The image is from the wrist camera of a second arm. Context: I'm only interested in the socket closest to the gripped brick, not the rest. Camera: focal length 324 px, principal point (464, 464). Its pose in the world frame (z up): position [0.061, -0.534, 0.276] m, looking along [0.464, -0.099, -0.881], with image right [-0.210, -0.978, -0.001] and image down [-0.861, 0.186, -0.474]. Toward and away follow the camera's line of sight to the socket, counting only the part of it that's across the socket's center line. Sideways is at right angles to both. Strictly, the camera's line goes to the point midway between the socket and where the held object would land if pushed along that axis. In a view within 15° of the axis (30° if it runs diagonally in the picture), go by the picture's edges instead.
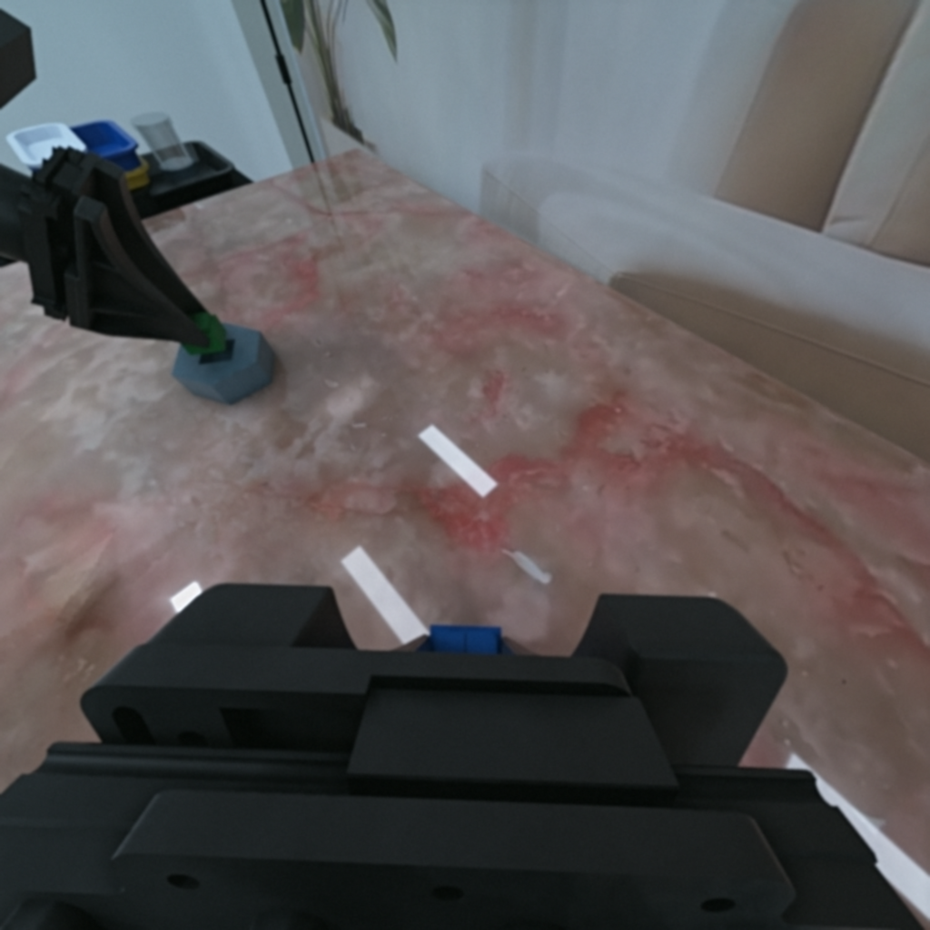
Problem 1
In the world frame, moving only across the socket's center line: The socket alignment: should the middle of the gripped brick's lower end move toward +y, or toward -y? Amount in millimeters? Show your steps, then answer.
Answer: Move to the right ≈ 0.5 mm, along [0.53, -0.85, 0.00]
Move further from the camera ≈ -3.5 mm, along [0.85, 0.53, 0.00]
y: 0.5 × -0.85 + -3.5 × 0.53 = -2.3 mm
=> -y, 2.3 mm
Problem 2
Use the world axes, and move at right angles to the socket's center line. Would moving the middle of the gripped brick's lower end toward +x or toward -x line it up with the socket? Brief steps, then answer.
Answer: Move to the right ≈ 0.5 mm, along [0.53, -0.85, 0.00]
Move further from the camera ≈ -3.5 mm, along [0.85, 0.53, 0.00]
x: 0.5 × 0.53 + -3.5 × 0.85 = -2.7 mm
=> -x
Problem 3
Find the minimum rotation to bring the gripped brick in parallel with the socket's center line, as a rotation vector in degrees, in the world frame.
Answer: [-3, 0, 0]
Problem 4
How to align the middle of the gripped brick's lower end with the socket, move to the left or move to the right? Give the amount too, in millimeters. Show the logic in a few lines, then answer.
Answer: Lower end at (208, 342), socket at (217, 351)
Gap along the axis ≈ 9.7 mm
Pushed straight in, it lands at (215, 350)
Its miss has a component of 0.5 px to the left
Scale that way ≈ 1.03 px/mm
Offset = 0.5 / 1.03 = 0.5 mm
=> Right, 0.5 mm
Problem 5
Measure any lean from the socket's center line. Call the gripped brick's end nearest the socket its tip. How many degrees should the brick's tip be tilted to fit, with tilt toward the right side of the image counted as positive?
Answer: 3°
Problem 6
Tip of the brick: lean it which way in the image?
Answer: Right
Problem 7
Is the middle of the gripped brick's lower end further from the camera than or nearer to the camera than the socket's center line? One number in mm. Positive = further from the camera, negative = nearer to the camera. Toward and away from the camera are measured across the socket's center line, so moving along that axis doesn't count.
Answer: 3.5
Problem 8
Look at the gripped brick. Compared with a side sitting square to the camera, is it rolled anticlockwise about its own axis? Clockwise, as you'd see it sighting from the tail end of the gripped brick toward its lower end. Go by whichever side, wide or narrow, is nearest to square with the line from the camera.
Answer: No
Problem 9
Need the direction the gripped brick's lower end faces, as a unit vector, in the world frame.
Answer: [0.00, 0.06, -1.00]
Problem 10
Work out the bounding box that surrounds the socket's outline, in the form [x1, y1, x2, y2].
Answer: [198, 338, 235, 365]
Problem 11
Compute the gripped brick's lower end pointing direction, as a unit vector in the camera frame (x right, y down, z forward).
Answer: [-0.05, 0.49, 0.87]
